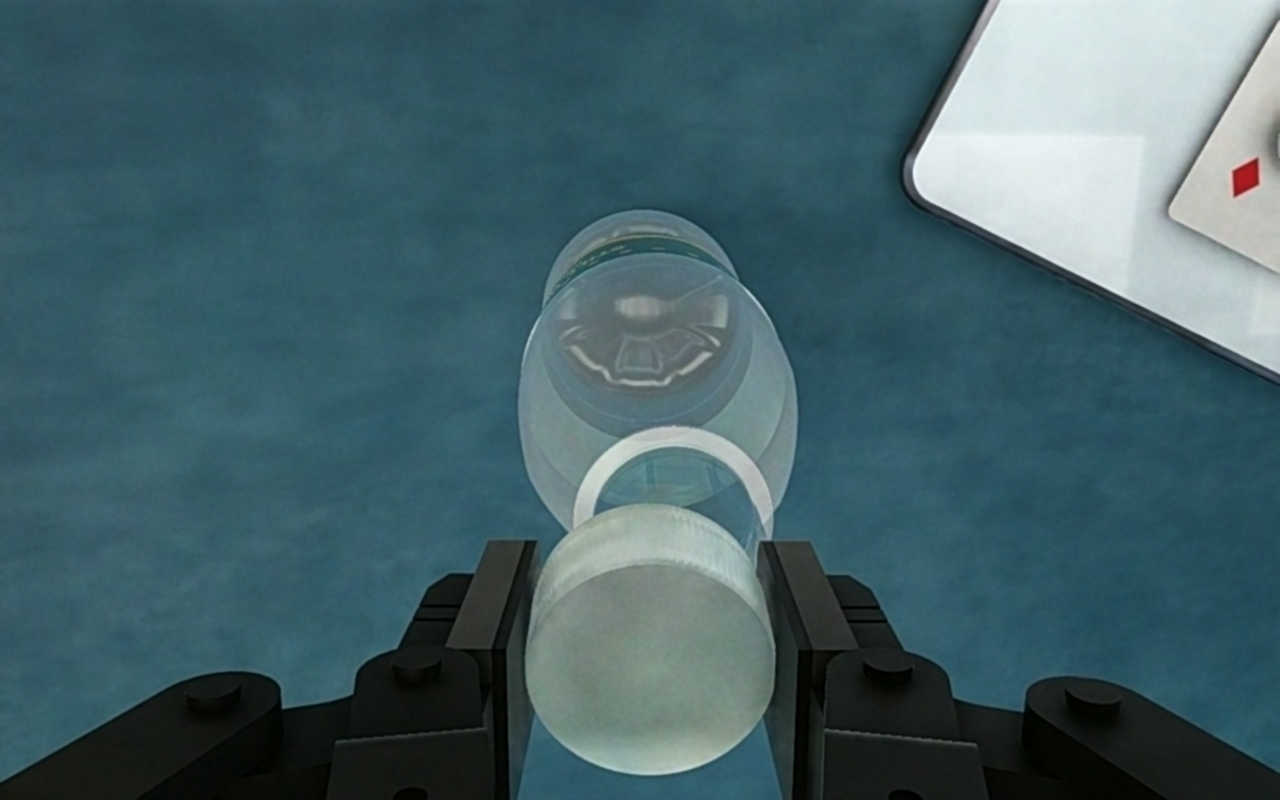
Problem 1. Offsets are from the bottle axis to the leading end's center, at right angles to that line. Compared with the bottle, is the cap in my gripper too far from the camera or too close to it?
It's too far from the camera.
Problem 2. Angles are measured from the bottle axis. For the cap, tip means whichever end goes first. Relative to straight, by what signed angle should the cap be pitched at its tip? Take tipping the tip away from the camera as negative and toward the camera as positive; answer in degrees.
-6°
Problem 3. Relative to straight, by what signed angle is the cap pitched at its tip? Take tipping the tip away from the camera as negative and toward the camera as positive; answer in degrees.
+6°
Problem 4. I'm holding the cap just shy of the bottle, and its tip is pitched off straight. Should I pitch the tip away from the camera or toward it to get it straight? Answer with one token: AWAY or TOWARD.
AWAY
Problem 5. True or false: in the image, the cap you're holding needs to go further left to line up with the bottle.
False
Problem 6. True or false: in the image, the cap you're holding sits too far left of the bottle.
True
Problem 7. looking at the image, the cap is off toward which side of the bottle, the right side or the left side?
the left side
